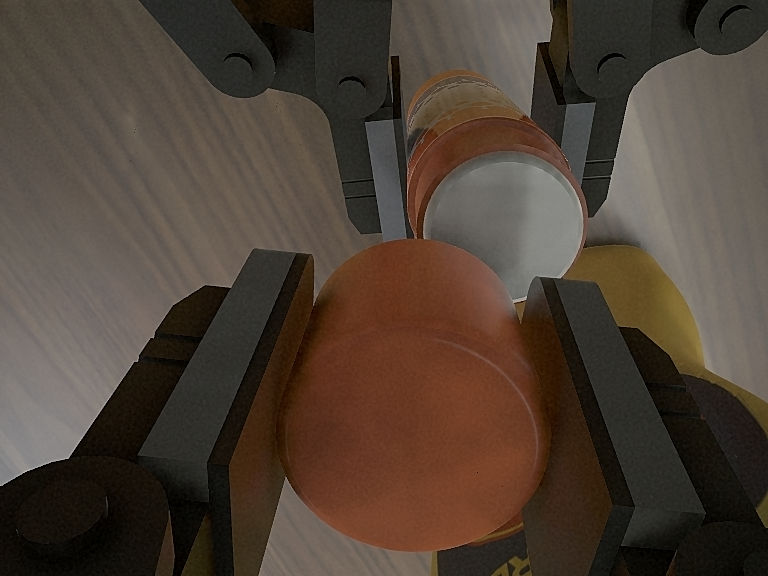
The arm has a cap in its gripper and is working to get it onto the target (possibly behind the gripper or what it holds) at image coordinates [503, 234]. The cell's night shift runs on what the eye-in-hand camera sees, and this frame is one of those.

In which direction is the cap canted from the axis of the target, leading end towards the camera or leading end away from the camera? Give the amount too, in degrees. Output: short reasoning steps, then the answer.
If it were straight, the cap would be seen about 28° from end-on
It's seen about 26° from end-on
Its tail end leans 28 - 26 = 2° towards the camera, so its leading end points away from the camera
Final answer: 2 degrees away

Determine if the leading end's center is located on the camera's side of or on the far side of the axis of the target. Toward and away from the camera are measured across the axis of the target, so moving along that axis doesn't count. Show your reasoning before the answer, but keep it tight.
Leading end at [413, 337], target at [503, 234]
Gap along the axis ≈ 12.7 mm
Pushed straight on, it lands at [413, 298]
Its miss has a component of 47.7 px away from the camera
Scale that way ≈ 6.39 px/mm
Offset = 47.7 / 6.39 = 7.5 mm
Final answer: far side

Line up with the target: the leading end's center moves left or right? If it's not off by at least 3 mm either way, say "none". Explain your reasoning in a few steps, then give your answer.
Leading end at [413, 337], target at [503, 234]
Gap along the axis ≈ 12.7 mm
Pushed straight on, it lands at [413, 298]
Its miss has a component of 99.0 px left
Scale that way ≈ 6.93 px/mm
Offset = 99.0 / 6.93 = 14.3 mm
Final answer: right

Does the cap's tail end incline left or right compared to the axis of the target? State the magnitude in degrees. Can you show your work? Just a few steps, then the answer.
Leading end at [413, 337]
20 mm back along its center line: [412, 423]
If it were straight, that would be at [413, 427]
The difference has a component of 0.5 px left
At about 9.63 px/mm, that's 0.5 / 9.63 = 0.1 mm
Its tail end leans asin(0.1 / 20) = 0° that way
Final answer: 0 degrees
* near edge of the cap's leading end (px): [393, 239]
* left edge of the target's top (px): [423, 248]
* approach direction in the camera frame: [0.04, -0.39, 0.92]
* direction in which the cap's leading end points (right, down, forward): [0.05, -0.38, 0.93]
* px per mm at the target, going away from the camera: 6.6
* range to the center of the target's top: 9.6 cm
